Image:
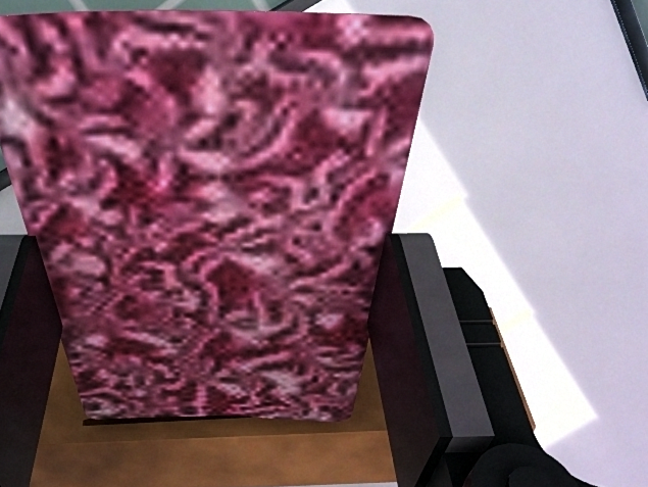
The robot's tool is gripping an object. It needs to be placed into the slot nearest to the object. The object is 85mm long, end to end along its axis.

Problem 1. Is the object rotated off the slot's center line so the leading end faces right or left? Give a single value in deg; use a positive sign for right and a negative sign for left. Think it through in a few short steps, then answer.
Leading end at [219, 418]
50 mm back along its center line: [213, 240]
If it were straight, that would be at [190, 241]
The difference has a component of 23.0 px right
At about 6.35 px/mm, that's 23.0 / 6.35 = 3.6 mm
Its back end leans asin(3.6 / 50) = 4° that way, so its leading end points left
So: -4
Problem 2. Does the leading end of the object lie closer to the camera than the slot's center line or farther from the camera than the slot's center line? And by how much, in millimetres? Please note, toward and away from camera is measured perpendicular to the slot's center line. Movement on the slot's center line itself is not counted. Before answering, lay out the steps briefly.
Leading end at [219, 418], slot at [209, 411]
Gap along the axis ≈ 7.2 mm
Pushed straight in, it lands at [222, 436]
Its miss has a component of 26.9 px closer to the camera
Scale that way ≈ 3.78 px/mm
Offset = 26.9 / 3.78 = 7.1 mm
So: 7.1 mm closer
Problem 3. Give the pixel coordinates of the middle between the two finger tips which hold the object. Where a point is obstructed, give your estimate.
[214, 285]
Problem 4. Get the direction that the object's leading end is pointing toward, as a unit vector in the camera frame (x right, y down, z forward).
[-0.02, 0.71, 0.71]
